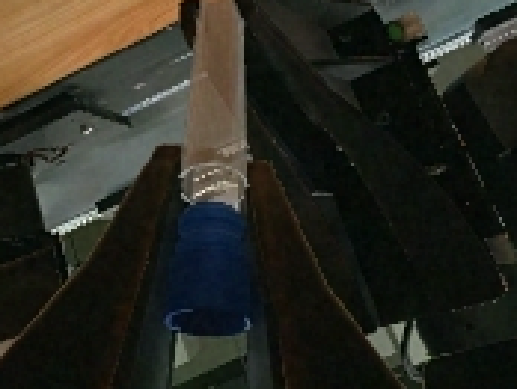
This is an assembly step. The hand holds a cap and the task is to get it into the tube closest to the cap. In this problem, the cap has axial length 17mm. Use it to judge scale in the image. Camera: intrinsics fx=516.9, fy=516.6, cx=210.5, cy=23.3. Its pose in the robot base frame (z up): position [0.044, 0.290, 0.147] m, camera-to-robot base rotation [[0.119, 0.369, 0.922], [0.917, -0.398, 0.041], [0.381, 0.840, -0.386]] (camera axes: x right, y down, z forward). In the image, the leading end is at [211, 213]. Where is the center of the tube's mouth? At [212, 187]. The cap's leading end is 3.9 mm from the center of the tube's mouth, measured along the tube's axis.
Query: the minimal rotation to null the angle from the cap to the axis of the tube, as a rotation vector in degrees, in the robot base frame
[-1, -8, -3]
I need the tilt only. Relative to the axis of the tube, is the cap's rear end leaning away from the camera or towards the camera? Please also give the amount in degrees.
8.6° away
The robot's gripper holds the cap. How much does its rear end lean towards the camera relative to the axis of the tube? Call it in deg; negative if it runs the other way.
-8.6
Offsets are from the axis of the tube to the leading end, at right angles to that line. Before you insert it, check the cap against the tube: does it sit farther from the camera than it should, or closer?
Farther
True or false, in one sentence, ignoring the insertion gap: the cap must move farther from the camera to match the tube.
False, it must not move farther from the camera.
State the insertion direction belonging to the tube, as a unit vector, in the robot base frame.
[0.55, 0.30, -0.78]
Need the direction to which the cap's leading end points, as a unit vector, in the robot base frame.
[0.42, 0.34, -0.84]
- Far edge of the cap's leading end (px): [211, 228]
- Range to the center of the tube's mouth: 9.4 cm
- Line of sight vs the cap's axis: 63.5°
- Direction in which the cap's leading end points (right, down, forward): [0.04, -0.68, 0.73]
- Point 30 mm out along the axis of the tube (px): [203, 384]
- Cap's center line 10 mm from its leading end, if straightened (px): [209, 270]
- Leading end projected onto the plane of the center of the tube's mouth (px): [212, 194]
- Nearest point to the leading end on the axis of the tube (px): [211, 206]
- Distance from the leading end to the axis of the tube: 0.21 cm
